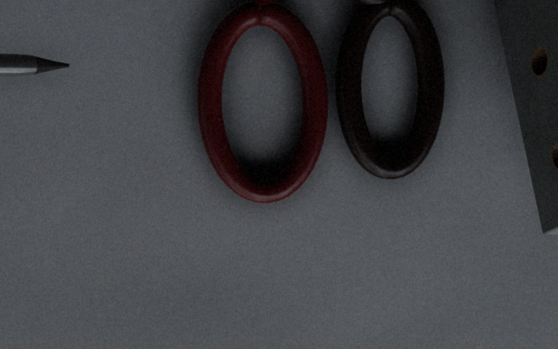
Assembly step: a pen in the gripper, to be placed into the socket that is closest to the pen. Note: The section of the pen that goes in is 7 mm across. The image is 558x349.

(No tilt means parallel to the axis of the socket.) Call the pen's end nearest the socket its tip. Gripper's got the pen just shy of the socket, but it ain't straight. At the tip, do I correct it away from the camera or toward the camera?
Toward

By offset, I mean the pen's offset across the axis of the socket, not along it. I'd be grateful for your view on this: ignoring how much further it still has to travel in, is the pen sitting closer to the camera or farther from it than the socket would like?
farther

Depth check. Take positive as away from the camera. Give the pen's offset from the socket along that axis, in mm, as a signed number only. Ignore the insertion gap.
+3.4
